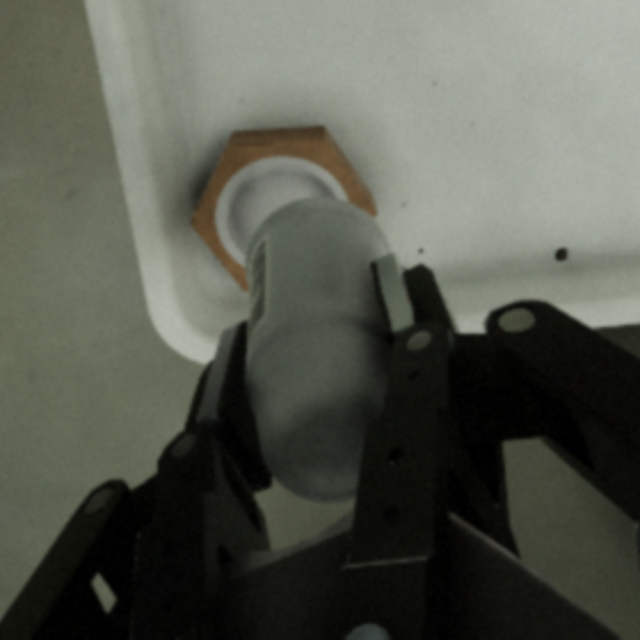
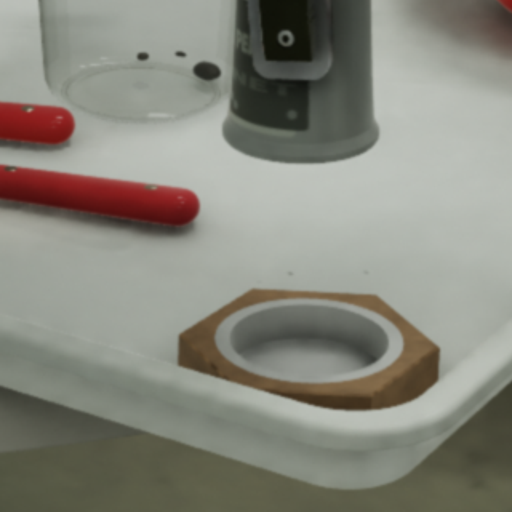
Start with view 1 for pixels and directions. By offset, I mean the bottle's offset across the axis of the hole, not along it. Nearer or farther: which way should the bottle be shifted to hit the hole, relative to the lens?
Farther

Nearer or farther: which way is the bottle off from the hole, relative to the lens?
Nearer

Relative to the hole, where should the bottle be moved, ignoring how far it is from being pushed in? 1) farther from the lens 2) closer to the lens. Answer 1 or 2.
1

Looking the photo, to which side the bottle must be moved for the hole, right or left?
Left

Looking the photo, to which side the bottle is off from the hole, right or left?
Right
